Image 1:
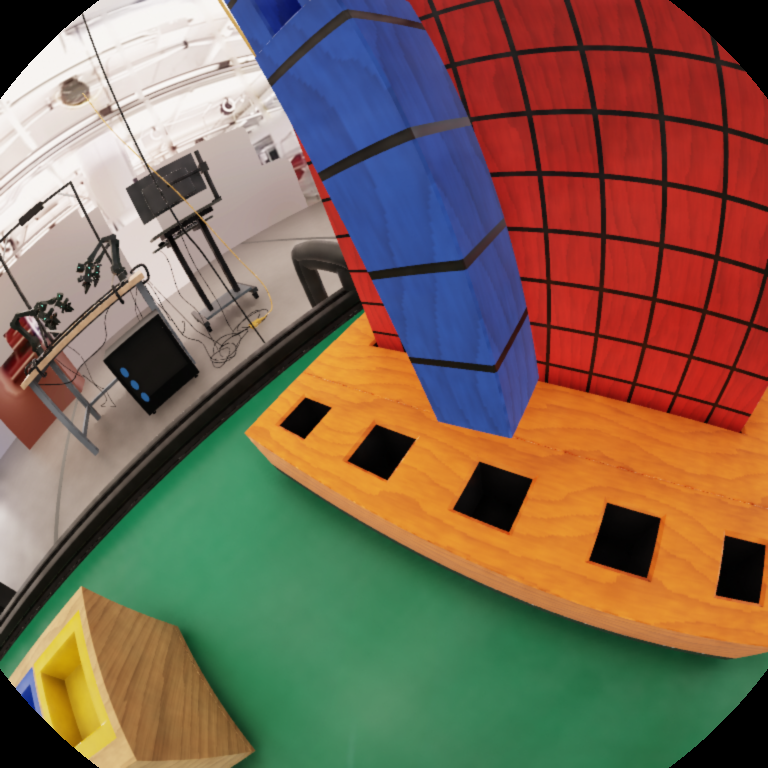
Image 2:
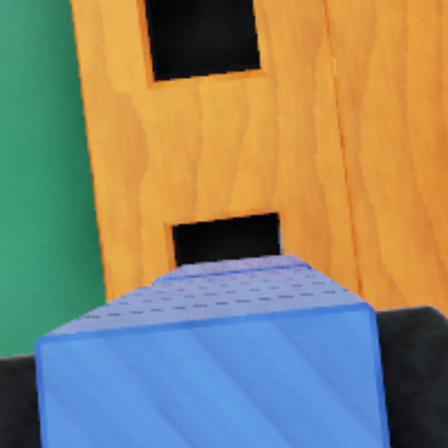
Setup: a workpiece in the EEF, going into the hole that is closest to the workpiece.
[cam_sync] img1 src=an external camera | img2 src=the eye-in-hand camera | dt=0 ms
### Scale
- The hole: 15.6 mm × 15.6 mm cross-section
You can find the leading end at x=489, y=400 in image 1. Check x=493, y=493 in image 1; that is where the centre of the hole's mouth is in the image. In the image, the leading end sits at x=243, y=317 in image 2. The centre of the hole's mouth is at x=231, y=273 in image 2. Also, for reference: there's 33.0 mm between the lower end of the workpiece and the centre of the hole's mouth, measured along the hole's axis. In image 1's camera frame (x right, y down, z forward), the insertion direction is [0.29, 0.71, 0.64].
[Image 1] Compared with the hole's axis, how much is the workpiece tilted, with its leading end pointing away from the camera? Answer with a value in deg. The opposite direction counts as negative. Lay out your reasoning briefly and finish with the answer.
If it were straight, the workpiece would be seen about 43° from end-on
It's seen about 46° from end-on
Its back end leans 46 - 43 = 3° further from the camera, so its leading end points nearer to the camera
Answer: -3

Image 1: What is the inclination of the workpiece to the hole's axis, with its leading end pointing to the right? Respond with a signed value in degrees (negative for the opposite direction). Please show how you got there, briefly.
Leading end at x=489, y=400
50 mm back along its center line: x=368, y=88
If it were straight, that would be at x=421, y=65
The difference has a component of 60.1 px to the left
At about 9.13 px/mm, that's 60.1 / 9.13 = 6.6 mm
Its back end leans asin(6.6 / 50) = 8° that way, so its leading end points to the right
Answer: 8

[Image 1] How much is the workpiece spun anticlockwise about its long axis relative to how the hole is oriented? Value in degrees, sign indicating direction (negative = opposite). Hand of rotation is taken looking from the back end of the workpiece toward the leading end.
-1
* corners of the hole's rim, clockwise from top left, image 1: x=478, y=457, x=535, y=476, x=510, y=533, x=449, y=508
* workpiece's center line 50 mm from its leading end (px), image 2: x=240, y=344
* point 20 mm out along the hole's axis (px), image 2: x=233, y=299
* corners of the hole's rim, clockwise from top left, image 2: x=167, y=223, x=281, y=209, x=295, y=323, x=181, y=338
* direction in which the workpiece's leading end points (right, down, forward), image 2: [-0.01, 0.16, 0.99]
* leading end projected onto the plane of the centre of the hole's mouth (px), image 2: x=239, y=272
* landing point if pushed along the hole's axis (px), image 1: x=495, y=489

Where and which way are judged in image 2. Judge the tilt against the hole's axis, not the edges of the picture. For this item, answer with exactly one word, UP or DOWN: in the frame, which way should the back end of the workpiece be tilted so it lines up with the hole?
DOWN

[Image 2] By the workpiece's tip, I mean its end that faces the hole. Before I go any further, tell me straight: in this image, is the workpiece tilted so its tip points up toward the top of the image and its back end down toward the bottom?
No
